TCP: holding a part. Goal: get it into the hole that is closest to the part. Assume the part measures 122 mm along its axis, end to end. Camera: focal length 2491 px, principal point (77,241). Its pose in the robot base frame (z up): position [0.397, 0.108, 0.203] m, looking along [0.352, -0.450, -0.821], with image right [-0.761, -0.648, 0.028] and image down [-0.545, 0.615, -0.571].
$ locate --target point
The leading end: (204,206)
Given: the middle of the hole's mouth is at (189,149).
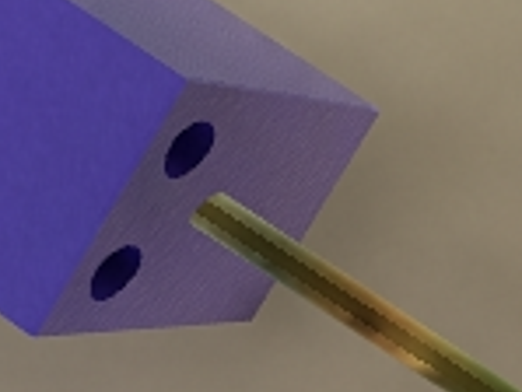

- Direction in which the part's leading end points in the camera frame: [-0.80, -0.55, 0.24]
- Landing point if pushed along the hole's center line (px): (172,184)
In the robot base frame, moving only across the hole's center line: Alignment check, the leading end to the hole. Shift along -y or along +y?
-y
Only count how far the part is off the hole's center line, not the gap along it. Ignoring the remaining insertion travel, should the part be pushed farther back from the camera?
No.
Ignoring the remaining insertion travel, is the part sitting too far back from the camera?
Yes.
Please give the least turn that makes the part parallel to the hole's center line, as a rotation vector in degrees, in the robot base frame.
[0, 5, -4]
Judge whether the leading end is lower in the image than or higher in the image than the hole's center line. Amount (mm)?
Lower, 3.1 mm
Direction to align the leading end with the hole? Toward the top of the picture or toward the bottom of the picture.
Up
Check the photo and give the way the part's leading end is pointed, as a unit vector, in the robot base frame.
[0.99, 0.07, 0.09]
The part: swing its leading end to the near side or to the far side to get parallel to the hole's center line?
Far side
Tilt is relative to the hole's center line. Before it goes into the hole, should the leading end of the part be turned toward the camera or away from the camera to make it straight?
away
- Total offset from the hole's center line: 3.4 mm
